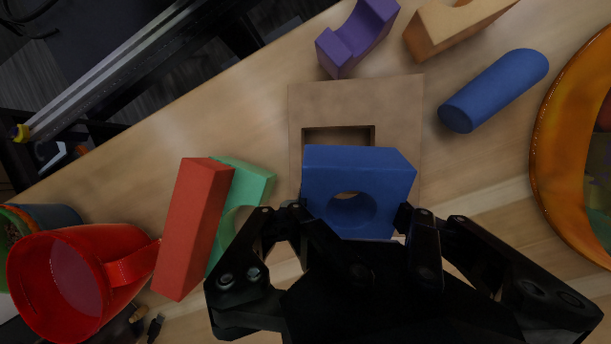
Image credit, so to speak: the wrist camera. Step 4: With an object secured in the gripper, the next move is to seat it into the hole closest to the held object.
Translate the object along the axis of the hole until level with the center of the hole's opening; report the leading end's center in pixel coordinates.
(342, 179)
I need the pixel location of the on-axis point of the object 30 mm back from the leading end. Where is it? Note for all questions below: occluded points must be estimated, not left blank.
(349, 204)
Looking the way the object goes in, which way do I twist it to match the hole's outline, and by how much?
Counterclockwise, 5°
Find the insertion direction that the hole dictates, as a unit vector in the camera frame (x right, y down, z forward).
[0.15, -0.10, 0.98]
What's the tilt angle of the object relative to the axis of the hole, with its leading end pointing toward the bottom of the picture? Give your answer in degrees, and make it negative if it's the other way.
-26
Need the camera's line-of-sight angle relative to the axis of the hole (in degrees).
3°
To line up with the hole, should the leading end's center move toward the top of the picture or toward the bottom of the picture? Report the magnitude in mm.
Up, 17.1 mm
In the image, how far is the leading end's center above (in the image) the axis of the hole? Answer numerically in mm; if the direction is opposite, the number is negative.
-17.1
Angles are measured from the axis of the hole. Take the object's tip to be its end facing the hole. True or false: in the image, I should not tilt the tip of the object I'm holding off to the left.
True
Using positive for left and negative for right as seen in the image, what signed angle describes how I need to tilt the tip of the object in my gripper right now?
-5°
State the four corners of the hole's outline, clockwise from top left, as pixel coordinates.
(300, 127), (375, 124), (374, 199), (302, 198)
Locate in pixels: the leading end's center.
(344, 182)
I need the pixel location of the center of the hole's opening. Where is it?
(336, 163)
